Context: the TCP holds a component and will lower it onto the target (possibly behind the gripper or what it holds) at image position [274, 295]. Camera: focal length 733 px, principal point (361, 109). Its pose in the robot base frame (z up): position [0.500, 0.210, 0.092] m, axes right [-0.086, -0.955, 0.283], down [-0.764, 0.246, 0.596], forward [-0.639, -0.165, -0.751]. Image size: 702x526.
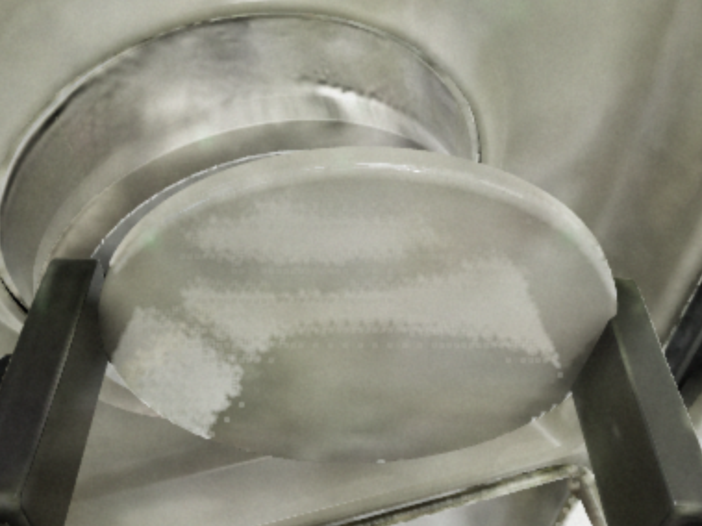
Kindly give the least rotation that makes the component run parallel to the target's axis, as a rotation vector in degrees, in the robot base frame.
[15, 1, 0]

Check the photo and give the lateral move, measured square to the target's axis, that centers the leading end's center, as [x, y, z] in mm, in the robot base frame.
[-5.4, 12.1, 0.0]

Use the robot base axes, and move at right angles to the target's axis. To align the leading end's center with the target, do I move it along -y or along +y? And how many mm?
+y, 12.1 mm

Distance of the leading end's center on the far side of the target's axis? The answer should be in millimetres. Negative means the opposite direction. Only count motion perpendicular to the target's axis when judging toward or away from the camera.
-4.8

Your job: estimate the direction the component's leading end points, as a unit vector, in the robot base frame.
[0.01, -0.26, -0.96]

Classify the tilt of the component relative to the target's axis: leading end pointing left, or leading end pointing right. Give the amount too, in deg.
right, 15 degrees

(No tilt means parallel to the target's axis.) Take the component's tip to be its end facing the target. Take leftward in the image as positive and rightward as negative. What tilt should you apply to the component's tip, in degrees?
15°

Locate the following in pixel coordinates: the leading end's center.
(358, 324)

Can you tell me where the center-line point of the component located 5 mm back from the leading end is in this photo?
(359, 351)

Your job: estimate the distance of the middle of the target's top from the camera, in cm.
13.8 cm

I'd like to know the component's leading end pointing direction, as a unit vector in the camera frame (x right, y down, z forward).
[-0.02, -0.65, 0.76]

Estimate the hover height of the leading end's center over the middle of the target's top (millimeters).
14.7 mm

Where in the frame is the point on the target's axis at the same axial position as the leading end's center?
(291, 364)

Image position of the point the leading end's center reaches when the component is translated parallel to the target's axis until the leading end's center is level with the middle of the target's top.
(335, 258)

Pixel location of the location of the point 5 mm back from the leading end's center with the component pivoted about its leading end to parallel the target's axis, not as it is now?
(367, 350)
